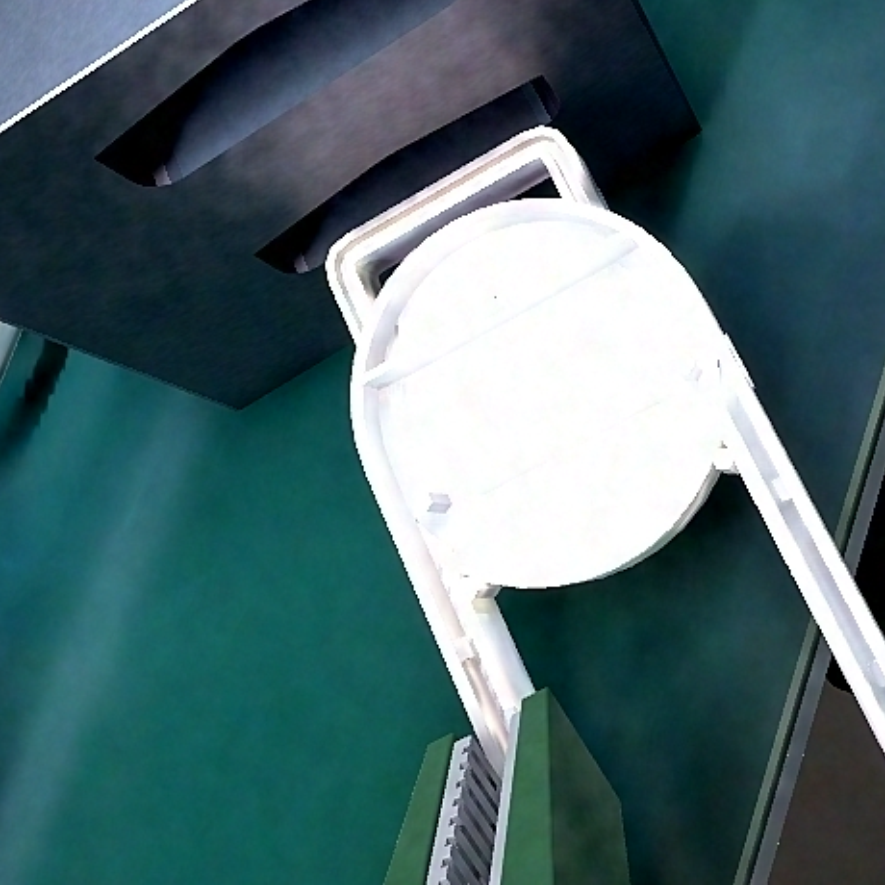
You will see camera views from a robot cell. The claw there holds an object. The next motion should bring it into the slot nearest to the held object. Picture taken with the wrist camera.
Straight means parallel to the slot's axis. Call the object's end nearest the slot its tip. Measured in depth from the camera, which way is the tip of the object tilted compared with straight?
Toward the camera

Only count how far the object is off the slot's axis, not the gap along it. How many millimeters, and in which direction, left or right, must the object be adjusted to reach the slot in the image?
4.6 mm, left
